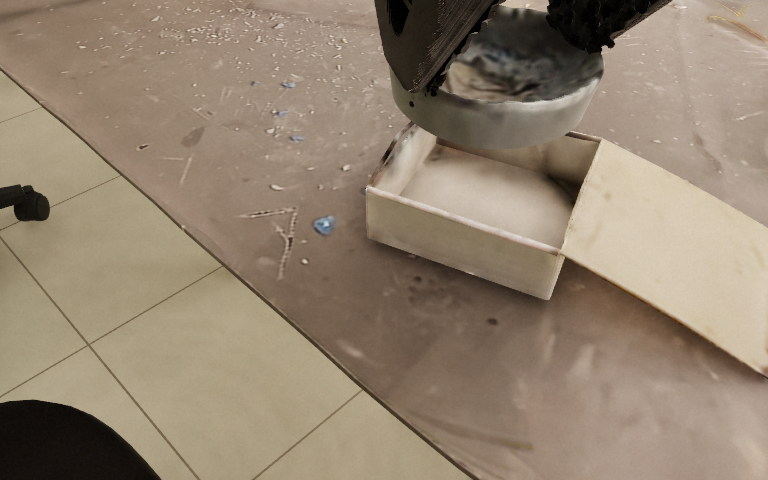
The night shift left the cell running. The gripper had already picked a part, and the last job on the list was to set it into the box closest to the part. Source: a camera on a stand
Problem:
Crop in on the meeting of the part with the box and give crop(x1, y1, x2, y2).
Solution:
crop(260, 0, 720, 460)
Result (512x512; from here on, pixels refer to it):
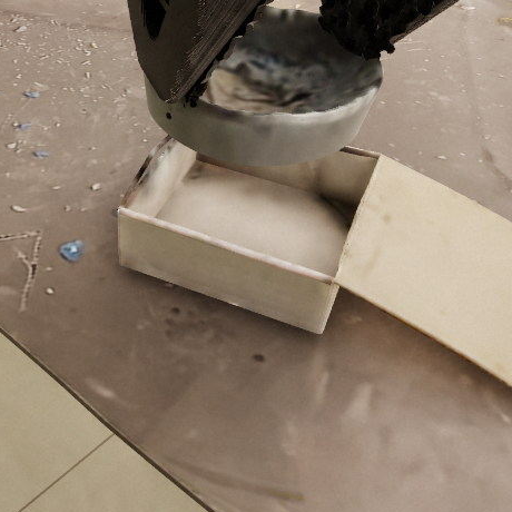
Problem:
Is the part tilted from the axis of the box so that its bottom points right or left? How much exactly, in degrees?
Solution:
left, 1°
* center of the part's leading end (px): (252, 107)
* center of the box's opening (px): (257, 182)
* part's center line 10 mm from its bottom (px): (258, 68)
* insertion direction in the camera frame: [-0.01, 0.72, 0.70]
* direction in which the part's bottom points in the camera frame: [-0.03, 0.71, 0.70]
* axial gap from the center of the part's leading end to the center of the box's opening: 20 mm
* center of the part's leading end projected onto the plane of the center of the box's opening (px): (242, 178)
